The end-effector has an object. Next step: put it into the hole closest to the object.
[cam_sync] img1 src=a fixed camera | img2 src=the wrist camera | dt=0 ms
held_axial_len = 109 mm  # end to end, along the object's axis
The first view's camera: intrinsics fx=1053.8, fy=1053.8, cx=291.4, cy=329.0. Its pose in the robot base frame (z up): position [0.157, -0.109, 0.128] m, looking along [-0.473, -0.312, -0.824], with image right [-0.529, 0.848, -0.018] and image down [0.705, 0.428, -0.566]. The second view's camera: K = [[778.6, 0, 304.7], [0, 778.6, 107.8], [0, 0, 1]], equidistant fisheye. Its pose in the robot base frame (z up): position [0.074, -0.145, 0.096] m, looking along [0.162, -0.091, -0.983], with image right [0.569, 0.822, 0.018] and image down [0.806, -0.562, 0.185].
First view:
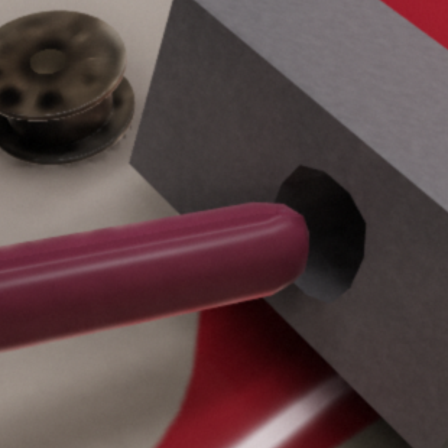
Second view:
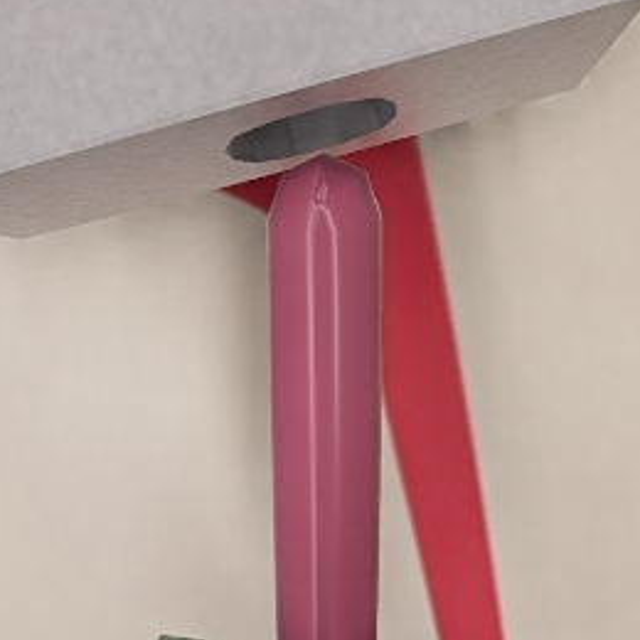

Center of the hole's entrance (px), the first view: (315, 234)
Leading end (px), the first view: (306, 240)
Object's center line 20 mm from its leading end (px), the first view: (146, 271)
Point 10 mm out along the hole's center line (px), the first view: (254, 249)
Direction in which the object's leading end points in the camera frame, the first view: [0.90, -0.21, 0.39]
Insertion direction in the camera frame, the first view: [0.71, -0.23, 0.67]
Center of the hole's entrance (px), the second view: (313, 133)
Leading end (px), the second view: (324, 153)
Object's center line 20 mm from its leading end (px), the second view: (326, 375)
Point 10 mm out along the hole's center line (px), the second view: (342, 243)
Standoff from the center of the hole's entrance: 2.0 mm
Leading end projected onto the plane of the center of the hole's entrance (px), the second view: (318, 131)
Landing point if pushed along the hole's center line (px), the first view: (317, 237)
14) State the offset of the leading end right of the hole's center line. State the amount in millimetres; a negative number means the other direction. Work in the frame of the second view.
0.5
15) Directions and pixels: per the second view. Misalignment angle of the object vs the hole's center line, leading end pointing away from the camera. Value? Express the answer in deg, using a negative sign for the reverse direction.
-13
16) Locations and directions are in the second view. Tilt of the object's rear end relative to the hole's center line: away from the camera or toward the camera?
Away
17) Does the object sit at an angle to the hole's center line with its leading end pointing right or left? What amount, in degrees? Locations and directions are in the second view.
14° right
